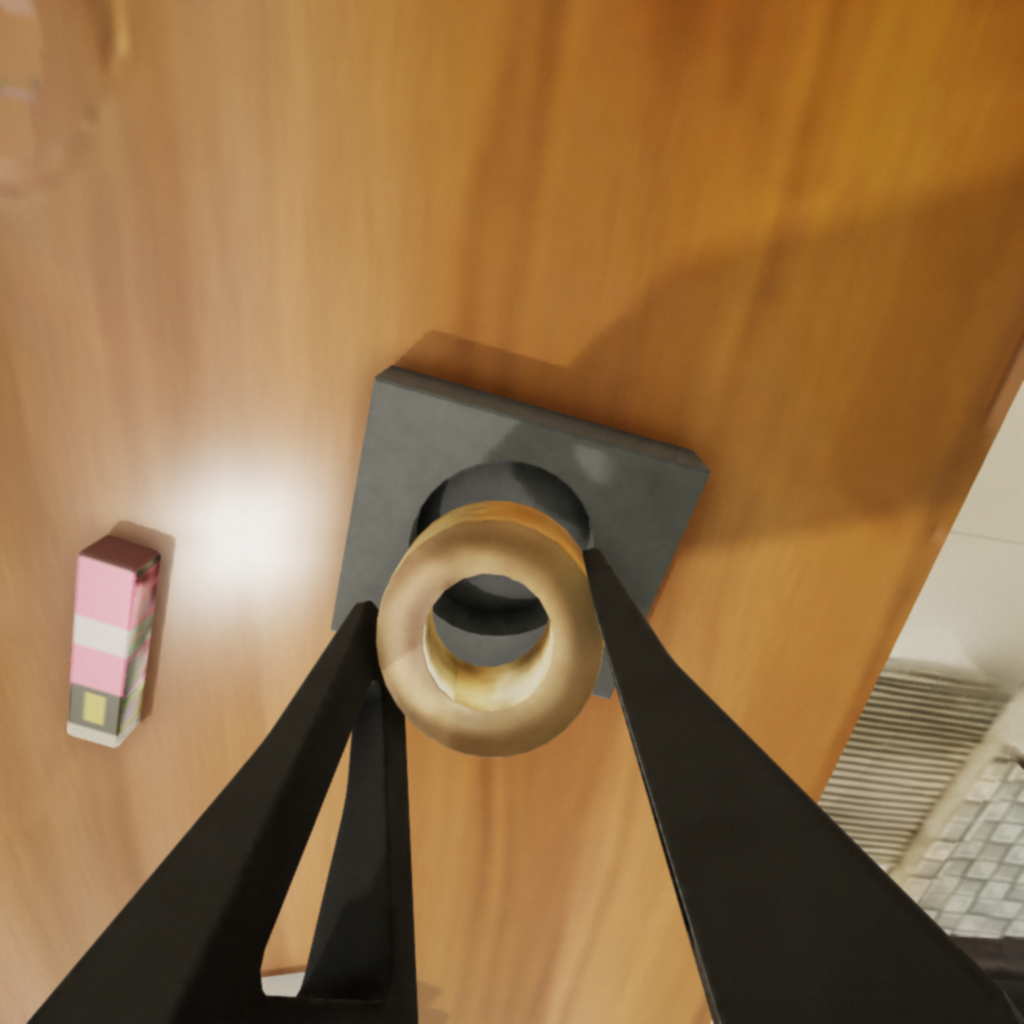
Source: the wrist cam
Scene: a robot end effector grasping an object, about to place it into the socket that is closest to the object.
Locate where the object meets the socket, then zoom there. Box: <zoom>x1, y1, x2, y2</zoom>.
<zoom>230, 370, 700, 840</zoom>
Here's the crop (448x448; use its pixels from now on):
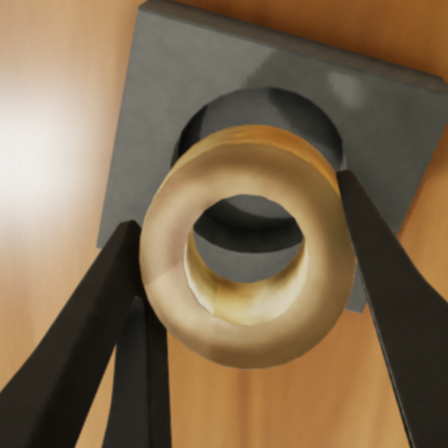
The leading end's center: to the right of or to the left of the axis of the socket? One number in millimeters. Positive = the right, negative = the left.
-0.6
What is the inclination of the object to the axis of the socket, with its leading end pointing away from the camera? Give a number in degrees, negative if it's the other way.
11.4
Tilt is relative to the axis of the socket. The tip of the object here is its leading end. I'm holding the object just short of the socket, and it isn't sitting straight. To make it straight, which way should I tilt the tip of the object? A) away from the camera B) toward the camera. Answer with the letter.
B
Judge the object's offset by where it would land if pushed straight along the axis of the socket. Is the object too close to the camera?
Yes.
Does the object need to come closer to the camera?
No.
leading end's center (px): (247, 227)
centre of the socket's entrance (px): (256, 175)
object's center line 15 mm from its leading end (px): (238, 256)
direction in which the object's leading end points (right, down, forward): [0.08, -0.20, 0.98]
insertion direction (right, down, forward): [0.04, -0.40, 0.92]
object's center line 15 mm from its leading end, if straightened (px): (242, 270)
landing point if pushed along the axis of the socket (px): (255, 167)
